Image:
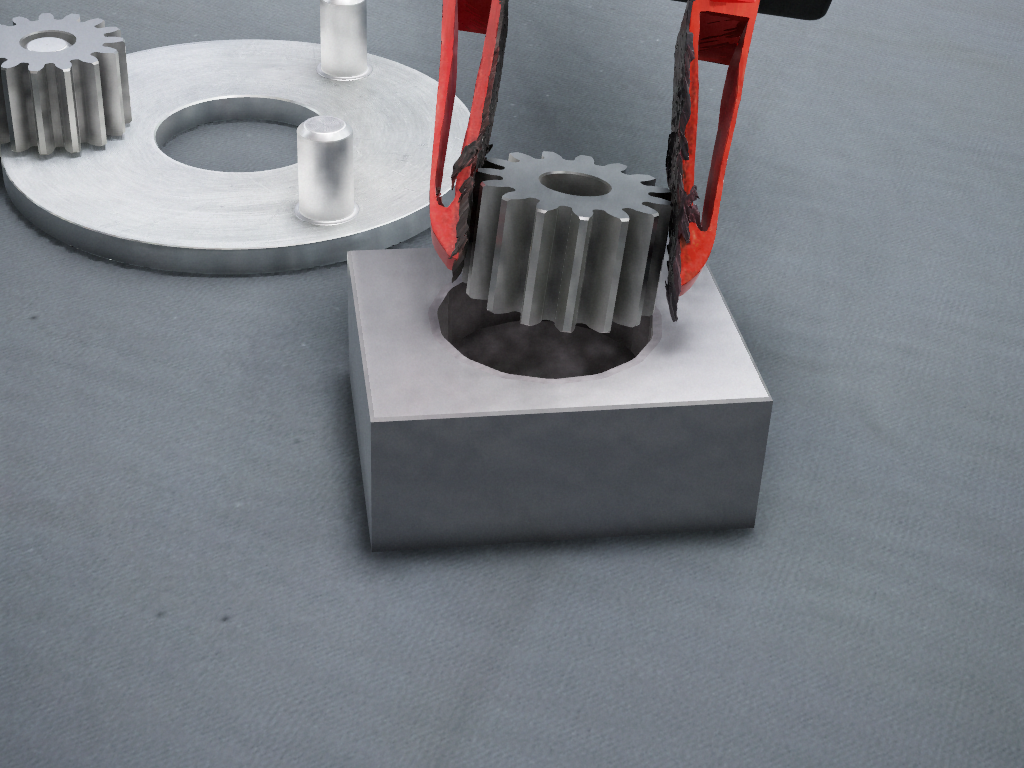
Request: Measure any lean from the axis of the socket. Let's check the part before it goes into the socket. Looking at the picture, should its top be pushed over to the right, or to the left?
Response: Left

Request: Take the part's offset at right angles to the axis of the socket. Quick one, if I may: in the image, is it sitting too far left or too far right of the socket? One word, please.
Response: right

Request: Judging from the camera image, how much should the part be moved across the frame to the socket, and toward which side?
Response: 2.4 mm toward the left

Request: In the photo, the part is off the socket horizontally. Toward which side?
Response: The right side

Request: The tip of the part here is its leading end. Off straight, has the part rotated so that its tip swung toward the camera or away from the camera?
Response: Toward the camera

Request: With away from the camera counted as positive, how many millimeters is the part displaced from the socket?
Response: 3.3 mm

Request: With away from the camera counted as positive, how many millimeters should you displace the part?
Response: -3.3 mm
